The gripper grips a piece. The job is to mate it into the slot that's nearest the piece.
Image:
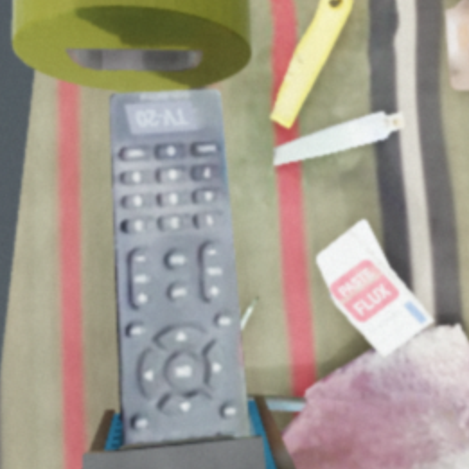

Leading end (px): (165,97)
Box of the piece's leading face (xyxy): [110, 88, 219, 105]
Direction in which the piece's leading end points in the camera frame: [-0.07, -0.99, 0.11]
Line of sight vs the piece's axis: 72°
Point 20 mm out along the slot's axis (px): (137,107)
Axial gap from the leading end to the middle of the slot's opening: 17.6 mm
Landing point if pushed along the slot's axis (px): (165,55)
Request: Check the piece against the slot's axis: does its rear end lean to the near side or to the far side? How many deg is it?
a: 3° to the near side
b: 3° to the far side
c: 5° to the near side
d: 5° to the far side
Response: a
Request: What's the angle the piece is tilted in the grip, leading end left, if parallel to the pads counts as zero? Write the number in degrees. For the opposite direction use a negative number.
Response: 1
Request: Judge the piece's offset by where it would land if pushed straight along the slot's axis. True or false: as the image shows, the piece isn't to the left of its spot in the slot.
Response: True
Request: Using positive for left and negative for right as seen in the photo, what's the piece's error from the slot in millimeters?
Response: -11.4 mm
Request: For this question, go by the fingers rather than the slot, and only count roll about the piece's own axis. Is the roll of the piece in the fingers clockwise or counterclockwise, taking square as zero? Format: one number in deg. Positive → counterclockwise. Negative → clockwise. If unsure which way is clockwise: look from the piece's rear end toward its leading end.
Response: -1
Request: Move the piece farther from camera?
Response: Yes
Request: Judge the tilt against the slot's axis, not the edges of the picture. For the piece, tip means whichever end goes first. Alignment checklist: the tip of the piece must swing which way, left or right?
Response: right
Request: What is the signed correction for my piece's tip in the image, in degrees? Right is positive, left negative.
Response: 3°
